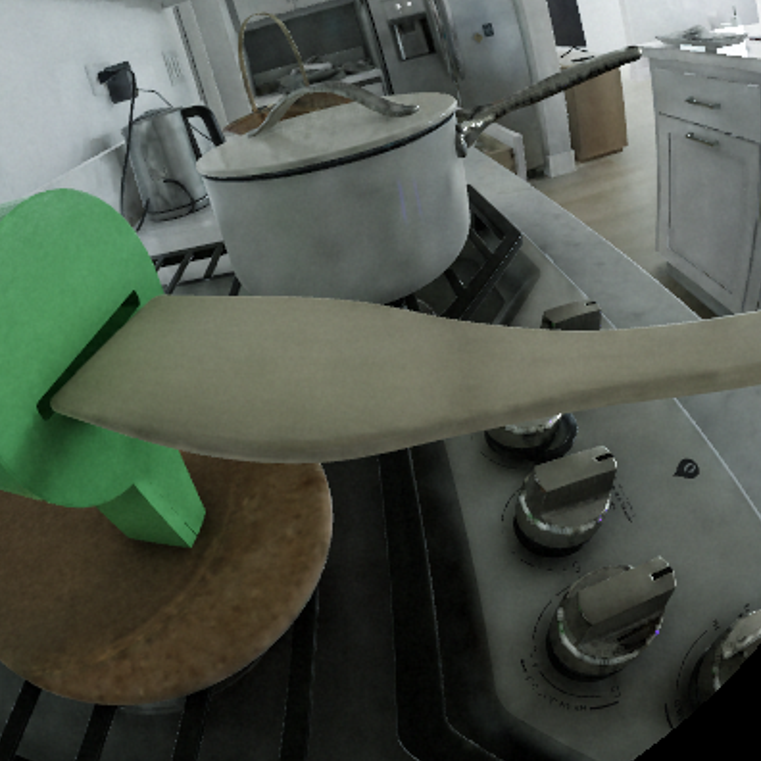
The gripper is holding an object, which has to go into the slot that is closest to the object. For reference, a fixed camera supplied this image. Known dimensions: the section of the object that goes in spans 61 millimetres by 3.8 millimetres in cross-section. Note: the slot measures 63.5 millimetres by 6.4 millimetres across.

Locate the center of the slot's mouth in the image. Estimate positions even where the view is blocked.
(95,347)
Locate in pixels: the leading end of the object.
(105,345)
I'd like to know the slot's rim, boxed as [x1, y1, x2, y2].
[34, 288, 141, 423]
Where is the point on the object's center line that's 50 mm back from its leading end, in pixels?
(259,366)
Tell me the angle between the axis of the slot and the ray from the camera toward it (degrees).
51°
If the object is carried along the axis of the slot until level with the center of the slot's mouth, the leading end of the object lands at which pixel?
(94,346)
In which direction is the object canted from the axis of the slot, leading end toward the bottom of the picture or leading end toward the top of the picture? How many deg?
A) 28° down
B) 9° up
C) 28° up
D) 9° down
B
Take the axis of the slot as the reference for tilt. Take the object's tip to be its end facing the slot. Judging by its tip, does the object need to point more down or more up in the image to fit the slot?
down
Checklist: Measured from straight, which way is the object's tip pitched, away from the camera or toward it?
The tip is pitched 2° away from the camera.
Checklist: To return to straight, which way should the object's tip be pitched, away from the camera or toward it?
The tip should be pitched 2° toward the camera.
